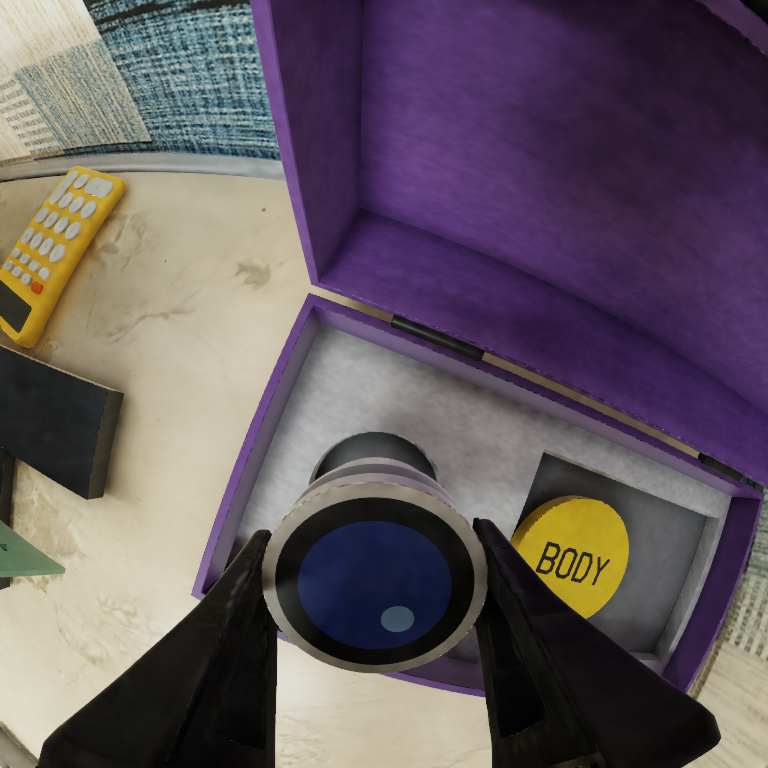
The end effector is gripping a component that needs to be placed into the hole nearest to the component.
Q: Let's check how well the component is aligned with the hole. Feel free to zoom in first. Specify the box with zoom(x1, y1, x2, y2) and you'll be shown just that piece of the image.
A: zoom(210, 340, 510, 640)
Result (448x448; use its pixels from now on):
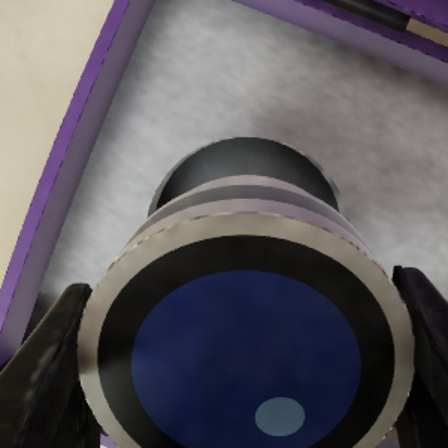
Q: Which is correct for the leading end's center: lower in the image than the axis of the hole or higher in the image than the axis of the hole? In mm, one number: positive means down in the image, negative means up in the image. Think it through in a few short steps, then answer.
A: Leading end at (247,277), hole at (247,238)
Gap along the axis ≈ 28.2 mm
Pushed straight in, it lands at (246,256)
Its miss has a component of 18.0 px down in the image
Scale that way ≈ 3.48 px/mm
Offset = 18.0 / 3.48 = 5.2 mm
So: 5.2
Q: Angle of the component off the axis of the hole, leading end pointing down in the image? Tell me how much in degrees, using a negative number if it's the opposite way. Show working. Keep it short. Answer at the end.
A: Leading end at (247,277)
30 mm back along its center line: (246,332)
If it were straight, that would be at (248,312)
The difference has a component of 20.0 px down in the image
At about 5.13 px/mm, that's 20.0 / 5.13 = 3.9 mm
Its back end leans asin(3.9 / 30) = 7° that way, so its leading end points up in the image
So: -7
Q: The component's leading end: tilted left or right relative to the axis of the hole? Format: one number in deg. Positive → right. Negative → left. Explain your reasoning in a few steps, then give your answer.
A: Leading end at (247,277)
30 mm back along its center line: (246,332)
If it were straight, that would be at (248,312)
The difference has a component of 2.1 px left
At about 5.54 px/mm, that's 2.1 / 5.54 = 0.4 mm
Its back end leans asin(0.4 / 30) = 1° that way, so its leading end points right
So: 1
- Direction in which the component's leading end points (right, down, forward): [-0.01, 0.02, 1.00]
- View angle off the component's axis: 20 deg
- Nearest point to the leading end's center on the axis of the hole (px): (248,256)
